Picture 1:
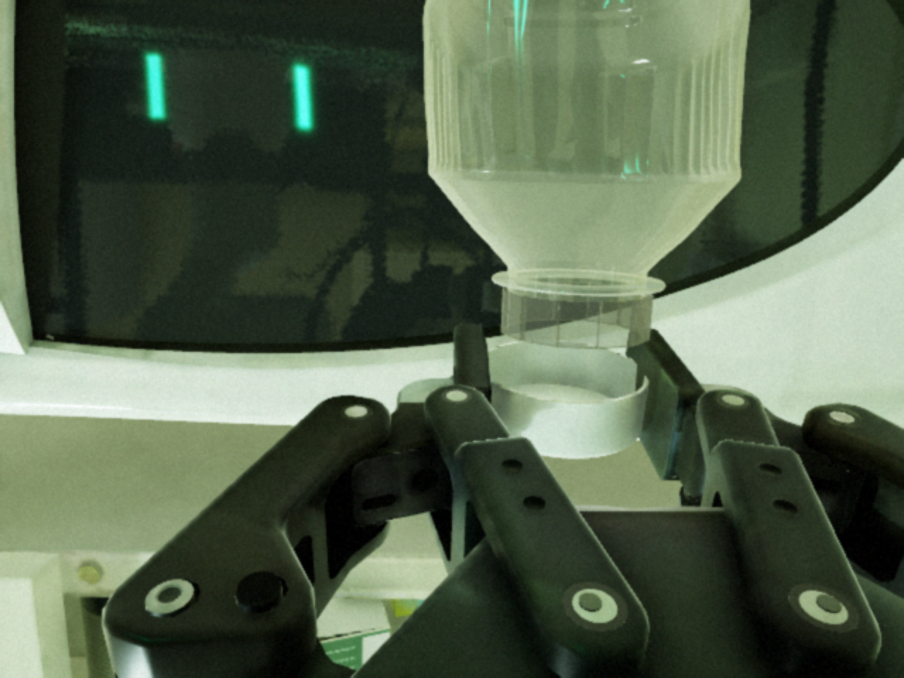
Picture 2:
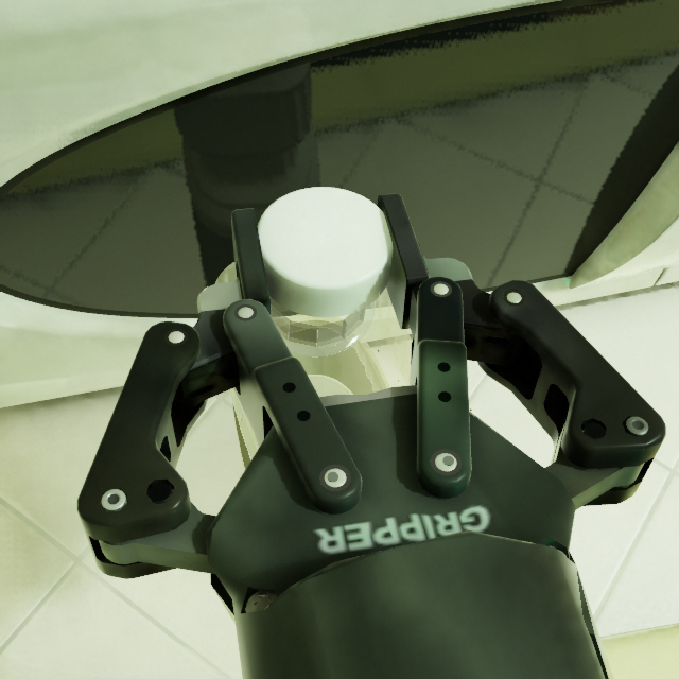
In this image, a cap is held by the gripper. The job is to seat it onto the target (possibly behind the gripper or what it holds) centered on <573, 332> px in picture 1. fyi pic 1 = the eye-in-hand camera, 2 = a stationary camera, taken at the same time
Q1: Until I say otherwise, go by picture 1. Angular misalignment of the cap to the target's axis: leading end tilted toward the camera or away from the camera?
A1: Toward
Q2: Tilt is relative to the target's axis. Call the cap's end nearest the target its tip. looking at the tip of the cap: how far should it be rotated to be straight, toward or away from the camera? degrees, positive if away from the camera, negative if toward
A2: +7°
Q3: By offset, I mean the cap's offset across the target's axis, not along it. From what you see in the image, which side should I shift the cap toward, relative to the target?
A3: The right
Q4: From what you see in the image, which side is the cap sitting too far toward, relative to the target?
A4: The left
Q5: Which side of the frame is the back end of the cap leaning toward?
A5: Left
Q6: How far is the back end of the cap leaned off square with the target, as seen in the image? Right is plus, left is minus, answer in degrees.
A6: -2°
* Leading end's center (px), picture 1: (562, 367)
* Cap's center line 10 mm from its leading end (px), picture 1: (558, 405)
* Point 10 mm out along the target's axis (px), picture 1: (570, 373)
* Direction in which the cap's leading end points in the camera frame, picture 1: [0.04, -0.94, -0.33]
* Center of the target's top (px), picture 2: (315, 281)
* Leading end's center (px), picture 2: (323, 265)
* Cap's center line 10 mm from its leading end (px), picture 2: (324, 242)
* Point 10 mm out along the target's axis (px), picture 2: (316, 263)
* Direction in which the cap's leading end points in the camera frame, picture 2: [-0.05, 0.60, 0.80]
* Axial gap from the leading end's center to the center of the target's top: 8.6 mm
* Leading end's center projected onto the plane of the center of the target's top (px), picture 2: (322, 280)
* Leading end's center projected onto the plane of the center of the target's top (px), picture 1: (564, 332)
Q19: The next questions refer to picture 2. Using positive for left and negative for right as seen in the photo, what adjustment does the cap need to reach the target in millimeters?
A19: +2.1 mm
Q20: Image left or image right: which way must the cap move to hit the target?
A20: Image left
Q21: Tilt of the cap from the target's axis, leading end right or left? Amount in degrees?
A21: Right, 1°
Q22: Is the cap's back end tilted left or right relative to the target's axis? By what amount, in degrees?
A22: Left, 1°
